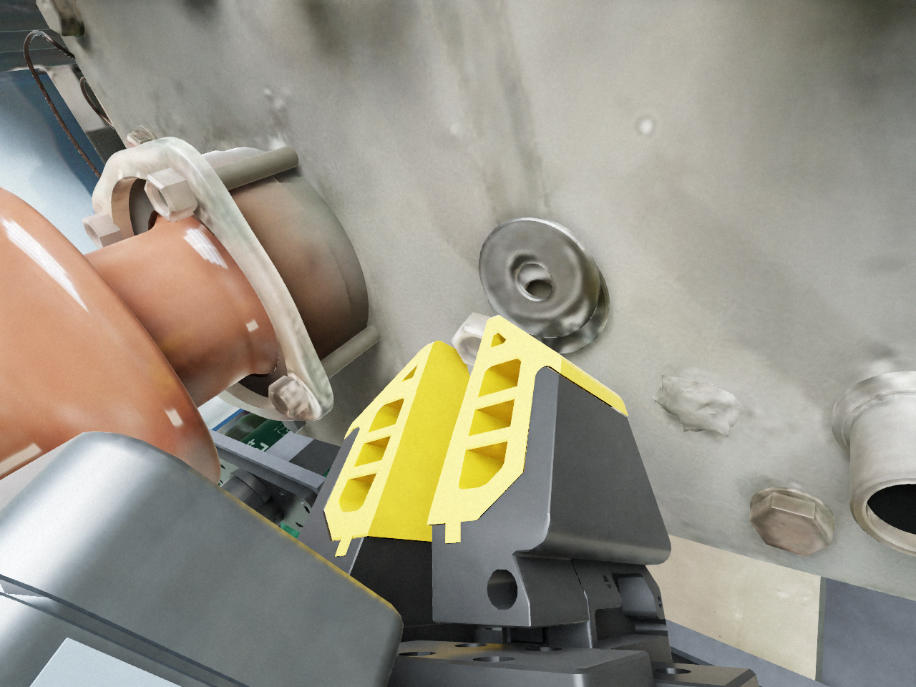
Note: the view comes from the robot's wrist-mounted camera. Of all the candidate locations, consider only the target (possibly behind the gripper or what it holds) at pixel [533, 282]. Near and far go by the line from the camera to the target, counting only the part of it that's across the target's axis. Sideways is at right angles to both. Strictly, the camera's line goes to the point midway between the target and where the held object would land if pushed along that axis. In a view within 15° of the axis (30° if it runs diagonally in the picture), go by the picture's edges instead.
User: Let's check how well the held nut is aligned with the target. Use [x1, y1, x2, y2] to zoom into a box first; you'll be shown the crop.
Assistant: [380, 170, 620, 410]
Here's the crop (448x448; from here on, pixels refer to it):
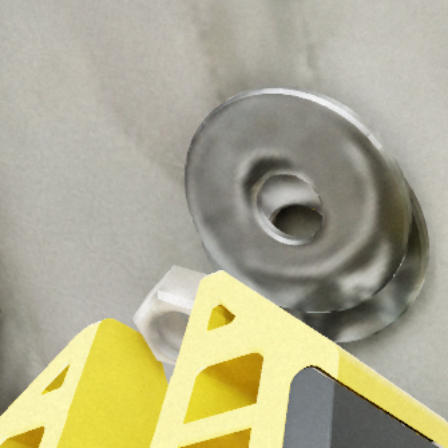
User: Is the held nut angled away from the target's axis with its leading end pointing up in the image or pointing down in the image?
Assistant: up
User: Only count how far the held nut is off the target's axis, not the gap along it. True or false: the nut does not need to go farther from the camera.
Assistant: True
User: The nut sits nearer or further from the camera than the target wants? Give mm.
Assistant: Further, 7 mm.
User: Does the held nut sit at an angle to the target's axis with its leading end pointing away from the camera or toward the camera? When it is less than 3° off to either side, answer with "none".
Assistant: none
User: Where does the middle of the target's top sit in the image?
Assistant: x=287, y=209
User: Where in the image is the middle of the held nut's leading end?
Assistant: x=197, y=307
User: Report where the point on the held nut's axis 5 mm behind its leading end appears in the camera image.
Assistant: x=186, y=326
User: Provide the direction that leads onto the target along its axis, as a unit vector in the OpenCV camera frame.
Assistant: [0.55, -0.52, 0.65]
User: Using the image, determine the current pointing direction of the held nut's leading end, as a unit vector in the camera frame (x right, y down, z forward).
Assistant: [0.40, -0.63, 0.67]
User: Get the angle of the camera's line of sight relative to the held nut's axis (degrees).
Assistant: 45.4°
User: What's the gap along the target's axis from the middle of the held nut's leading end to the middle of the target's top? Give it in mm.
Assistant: 26 mm
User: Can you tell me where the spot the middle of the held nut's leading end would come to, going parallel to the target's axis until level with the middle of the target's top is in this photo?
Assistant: x=269, y=235
